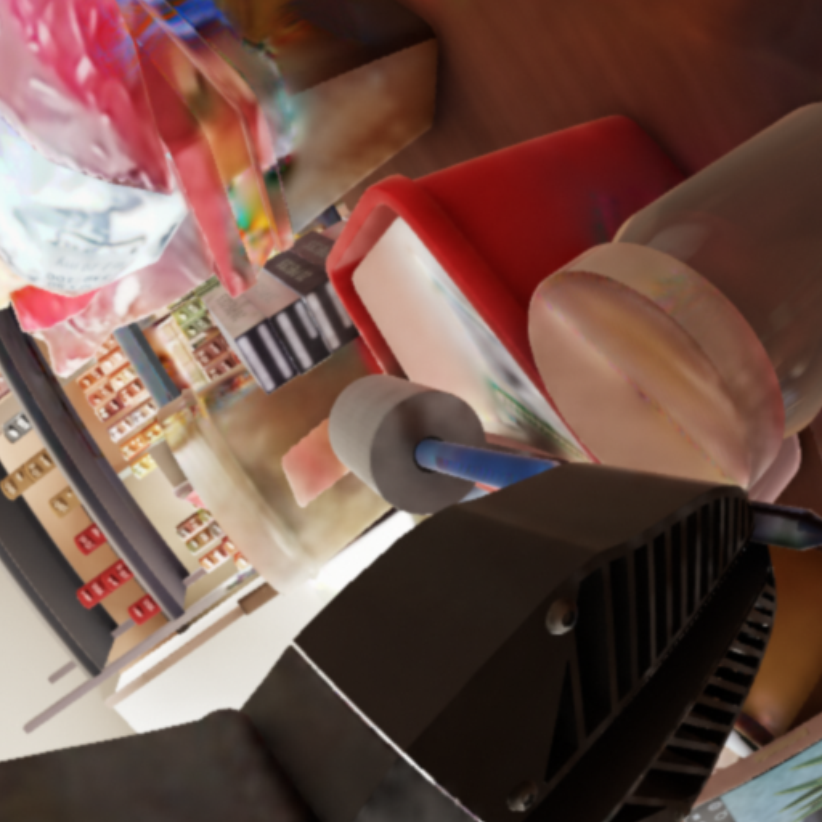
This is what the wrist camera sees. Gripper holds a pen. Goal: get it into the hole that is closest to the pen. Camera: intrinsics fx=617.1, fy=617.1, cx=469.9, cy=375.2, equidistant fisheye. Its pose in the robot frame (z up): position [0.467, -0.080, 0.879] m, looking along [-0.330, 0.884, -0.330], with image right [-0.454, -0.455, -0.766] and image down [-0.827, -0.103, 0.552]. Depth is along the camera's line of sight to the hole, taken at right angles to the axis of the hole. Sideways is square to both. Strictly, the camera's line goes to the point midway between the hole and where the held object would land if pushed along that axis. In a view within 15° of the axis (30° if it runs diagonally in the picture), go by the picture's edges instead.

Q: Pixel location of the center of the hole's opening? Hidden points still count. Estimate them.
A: (430, 454)

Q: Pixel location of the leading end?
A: (423, 452)

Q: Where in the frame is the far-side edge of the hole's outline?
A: (445, 462)

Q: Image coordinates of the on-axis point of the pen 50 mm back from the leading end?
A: (540, 478)

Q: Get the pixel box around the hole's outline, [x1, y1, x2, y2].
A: [413, 435, 447, 472]

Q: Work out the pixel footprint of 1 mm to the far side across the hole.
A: 3.1

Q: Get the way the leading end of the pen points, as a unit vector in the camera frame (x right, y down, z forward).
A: [-0.57, -0.01, 0.82]

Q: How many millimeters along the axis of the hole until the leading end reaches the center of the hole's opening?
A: 0.9 mm

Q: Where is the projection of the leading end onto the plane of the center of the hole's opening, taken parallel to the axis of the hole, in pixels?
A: (422, 451)

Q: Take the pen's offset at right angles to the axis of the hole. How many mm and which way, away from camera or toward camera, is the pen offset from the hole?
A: 2.8 mm toward the camera.

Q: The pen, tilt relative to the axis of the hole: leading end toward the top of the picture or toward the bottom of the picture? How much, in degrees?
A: down, 8°

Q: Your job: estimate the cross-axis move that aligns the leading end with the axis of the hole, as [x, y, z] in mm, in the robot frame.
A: [-2.3, 0.0, -1.7]

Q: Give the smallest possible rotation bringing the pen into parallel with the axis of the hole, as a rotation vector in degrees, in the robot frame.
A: [-9, 0, 0]

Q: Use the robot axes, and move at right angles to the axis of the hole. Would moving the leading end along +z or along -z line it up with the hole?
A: -z

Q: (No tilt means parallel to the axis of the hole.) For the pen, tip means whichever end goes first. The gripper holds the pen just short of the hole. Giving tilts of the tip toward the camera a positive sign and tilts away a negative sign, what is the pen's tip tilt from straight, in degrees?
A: +4°

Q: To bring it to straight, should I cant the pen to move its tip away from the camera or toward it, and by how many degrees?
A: Tip away from the camera, 4°

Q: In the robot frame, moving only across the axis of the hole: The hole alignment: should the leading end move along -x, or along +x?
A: -x
